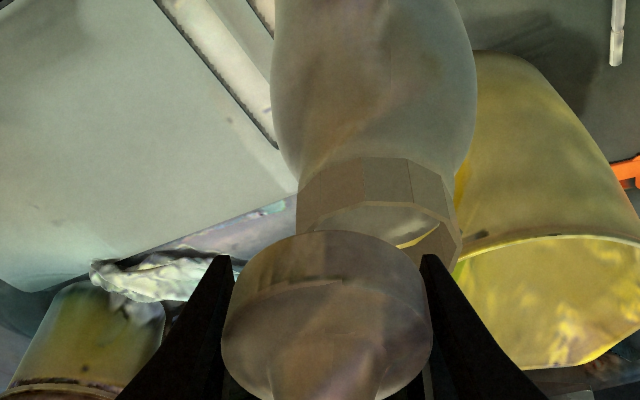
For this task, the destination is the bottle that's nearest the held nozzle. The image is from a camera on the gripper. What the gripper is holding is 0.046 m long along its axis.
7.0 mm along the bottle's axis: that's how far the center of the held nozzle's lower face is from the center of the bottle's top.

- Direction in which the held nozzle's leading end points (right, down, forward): [-0.02, -0.57, 0.82]
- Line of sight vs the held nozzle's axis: 44 degrees
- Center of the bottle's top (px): (377, 256)
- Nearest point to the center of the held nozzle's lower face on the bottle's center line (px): (379, 282)
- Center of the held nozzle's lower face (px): (328, 298)
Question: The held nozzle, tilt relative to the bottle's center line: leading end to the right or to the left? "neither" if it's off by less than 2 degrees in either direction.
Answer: neither
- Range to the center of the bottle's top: 13.2 cm
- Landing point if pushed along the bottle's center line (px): (327, 273)
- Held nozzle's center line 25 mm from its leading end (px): (332, 389)
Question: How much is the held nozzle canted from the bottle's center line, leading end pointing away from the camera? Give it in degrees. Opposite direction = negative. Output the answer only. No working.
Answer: +13
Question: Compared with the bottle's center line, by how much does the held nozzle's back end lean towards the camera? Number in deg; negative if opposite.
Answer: +13
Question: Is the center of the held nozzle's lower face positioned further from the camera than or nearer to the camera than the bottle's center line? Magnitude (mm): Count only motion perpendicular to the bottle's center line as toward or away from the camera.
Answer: Further, 5.4 mm
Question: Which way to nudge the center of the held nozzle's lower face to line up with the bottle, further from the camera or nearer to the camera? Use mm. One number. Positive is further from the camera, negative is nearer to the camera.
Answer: -5.4
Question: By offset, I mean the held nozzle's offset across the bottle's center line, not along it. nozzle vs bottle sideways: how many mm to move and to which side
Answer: 11.8 mm, right
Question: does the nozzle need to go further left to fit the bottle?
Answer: no
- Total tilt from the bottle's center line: 13 degrees
